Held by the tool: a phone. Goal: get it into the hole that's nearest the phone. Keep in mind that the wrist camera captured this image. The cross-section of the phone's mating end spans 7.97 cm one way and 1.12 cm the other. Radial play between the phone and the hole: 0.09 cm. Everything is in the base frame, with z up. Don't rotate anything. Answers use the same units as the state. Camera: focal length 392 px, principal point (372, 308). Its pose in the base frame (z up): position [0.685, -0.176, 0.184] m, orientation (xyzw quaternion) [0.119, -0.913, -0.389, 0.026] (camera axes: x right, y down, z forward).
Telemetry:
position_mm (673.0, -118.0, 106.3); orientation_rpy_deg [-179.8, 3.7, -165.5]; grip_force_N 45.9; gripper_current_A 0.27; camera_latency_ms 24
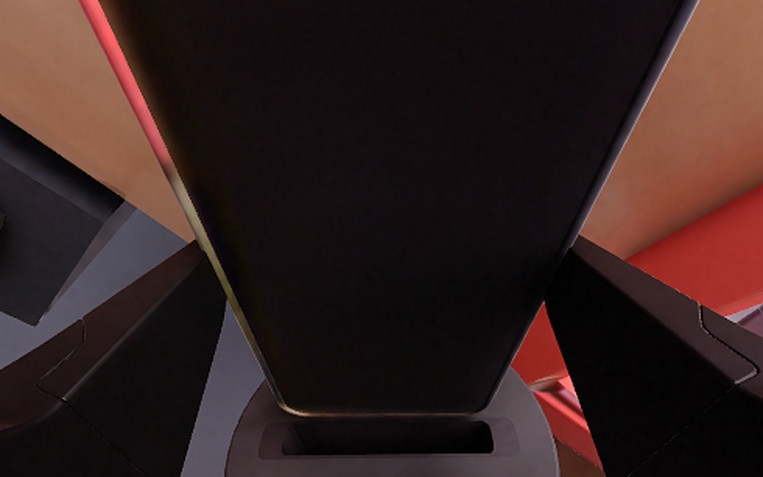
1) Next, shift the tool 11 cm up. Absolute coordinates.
(673.0, -118.0, 216.3)

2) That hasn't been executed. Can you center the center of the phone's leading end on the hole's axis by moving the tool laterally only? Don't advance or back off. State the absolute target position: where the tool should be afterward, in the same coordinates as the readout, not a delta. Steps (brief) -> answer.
Now at (673.0, -118.0, 106.3)
Move by (-0.1, 0.0, 11.6)
x: 673.0 - 0.1 = 672.9
y: -118.0 + 0.0 = -118.0
z: 106.3 + 11.6 = 117.9
Final answer: (672.9, -118.0, 117.9)
